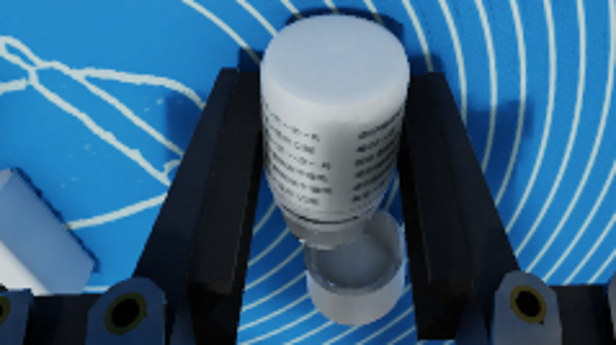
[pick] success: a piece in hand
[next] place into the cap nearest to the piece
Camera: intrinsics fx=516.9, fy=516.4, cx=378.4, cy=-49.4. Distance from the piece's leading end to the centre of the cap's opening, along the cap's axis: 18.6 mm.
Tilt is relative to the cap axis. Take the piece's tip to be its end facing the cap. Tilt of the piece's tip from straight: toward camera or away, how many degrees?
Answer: Away, 5°
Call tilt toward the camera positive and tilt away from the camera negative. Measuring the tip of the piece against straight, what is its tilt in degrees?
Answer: -5°
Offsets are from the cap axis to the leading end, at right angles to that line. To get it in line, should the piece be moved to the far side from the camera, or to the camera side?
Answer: To the far side from the camera, 1.4 mm.
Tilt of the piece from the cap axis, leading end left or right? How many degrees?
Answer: left, 5 degrees
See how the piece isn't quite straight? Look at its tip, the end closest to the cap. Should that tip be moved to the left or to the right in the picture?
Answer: Right
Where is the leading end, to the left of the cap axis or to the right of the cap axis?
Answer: left
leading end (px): (327, 208)
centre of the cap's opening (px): (354, 244)
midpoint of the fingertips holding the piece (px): (333, 102)
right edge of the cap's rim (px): (398, 238)
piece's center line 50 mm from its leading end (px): (335, 79)
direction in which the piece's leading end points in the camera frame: [-0.09, 0.88, 0.46]
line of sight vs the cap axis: 37 degrees
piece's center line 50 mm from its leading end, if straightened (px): (316, 69)
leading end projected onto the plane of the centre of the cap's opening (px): (330, 251)
